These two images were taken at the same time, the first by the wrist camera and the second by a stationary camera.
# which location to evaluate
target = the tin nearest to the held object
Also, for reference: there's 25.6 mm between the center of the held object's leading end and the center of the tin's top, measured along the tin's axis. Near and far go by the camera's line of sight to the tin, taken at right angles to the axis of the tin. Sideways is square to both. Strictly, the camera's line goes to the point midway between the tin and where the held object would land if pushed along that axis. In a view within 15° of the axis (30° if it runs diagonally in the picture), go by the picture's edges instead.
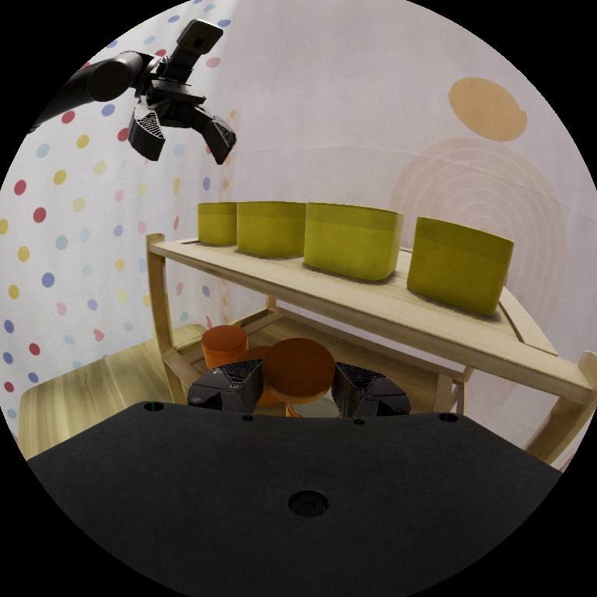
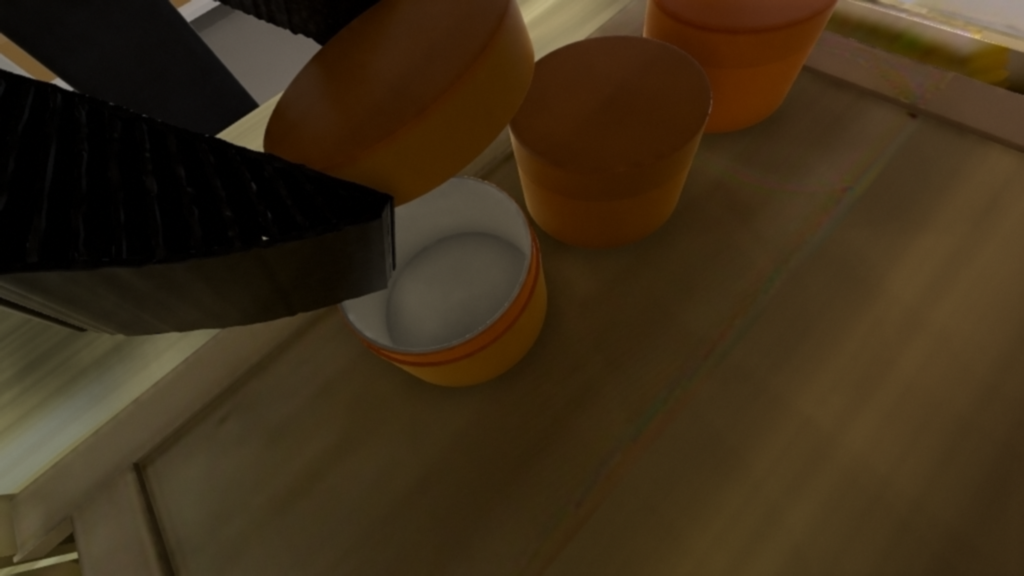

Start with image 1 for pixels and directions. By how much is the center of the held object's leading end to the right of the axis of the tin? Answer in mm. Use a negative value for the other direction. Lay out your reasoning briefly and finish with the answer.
Leading end at (298, 373), tin at (318, 396)
Gap along the axis ≈ 25.6 mm
Pushed straight on, it lands at (296, 395)
Its miss has a component of 22.1 px left
Scale that way ≈ 1.24 px/mm
Offset = 22.1 / 1.24 = 17.8 mm
Final answer: -17.8
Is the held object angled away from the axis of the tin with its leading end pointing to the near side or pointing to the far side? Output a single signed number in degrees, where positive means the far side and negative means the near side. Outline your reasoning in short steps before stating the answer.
Leading end at (298, 373)
10 mm back along its center line: (298, 365)
If it were straight, that would be at (299, 362)
The difference has a component of 2.3 px to the near side
At about 0.9 px/mm, that's 2.3 / 0.9 = 2.6 mm
Its rear end leans asin(2.6 / 10) = 15° that way, so its leading end points to the far side
Final answer: 15
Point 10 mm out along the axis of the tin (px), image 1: (320, 388)
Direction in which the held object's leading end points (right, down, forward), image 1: [-0.03, 0.79, 0.61]
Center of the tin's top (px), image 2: (430, 253)
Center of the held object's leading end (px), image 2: (412, 110)
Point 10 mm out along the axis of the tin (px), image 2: (414, 229)
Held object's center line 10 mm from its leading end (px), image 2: (378, 63)
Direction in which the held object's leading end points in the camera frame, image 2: [0.39, 0.46, 0.79]
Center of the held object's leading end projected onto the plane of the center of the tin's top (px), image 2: (450, 194)
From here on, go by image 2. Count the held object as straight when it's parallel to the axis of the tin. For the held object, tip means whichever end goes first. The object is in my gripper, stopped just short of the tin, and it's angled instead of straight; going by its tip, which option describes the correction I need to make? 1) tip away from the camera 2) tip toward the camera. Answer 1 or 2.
1
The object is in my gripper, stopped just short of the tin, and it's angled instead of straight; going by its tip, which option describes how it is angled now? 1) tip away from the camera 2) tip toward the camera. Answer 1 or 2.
2
